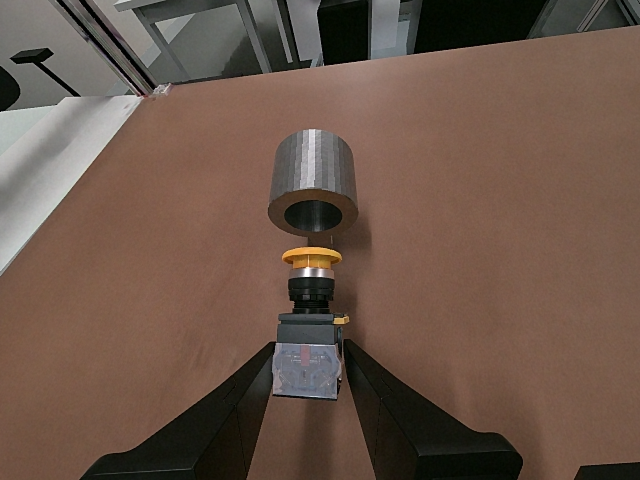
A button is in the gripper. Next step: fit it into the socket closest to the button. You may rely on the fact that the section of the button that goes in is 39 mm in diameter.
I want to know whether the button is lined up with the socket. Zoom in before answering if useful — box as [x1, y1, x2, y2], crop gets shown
[110, 130, 460, 480]
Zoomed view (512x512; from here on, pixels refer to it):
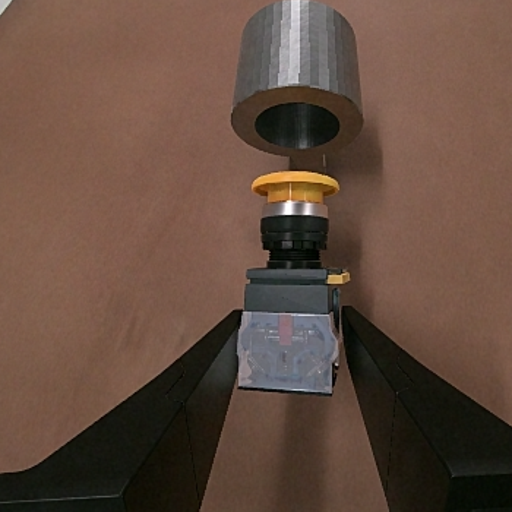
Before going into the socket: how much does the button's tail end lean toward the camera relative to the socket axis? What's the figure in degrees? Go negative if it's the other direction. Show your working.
If it were straight, the button would be seen about 67° from end-on
It's seen about 75° from end-on
Its tail end leans 75 - 67 = 8° away from the camera, so its leading end points toward the camera
So: -8
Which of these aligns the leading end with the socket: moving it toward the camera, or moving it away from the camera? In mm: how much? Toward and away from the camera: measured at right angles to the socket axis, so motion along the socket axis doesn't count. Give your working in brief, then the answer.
Leading end at (295, 178), socket at (297, 128)
Gap along the axis ≈ 26.8 mm
Pushed straight in, it lands at (296, 128)
Its miss has a component of 0.2 px away from the camera
Scale that way ≈ 1.08 px/mm
Offset = 0.2 / 1.08 = 0.2 mm
So: toward, 0.2 mm
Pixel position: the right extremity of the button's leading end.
(331, 178)
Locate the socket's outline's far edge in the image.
(297, 148)
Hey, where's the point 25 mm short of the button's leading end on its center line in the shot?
(295, 234)
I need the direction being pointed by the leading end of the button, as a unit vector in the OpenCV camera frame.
[0.00, -0.95, 0.31]
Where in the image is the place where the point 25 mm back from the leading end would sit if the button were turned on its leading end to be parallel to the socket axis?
(294, 233)
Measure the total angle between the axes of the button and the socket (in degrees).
8 degrees
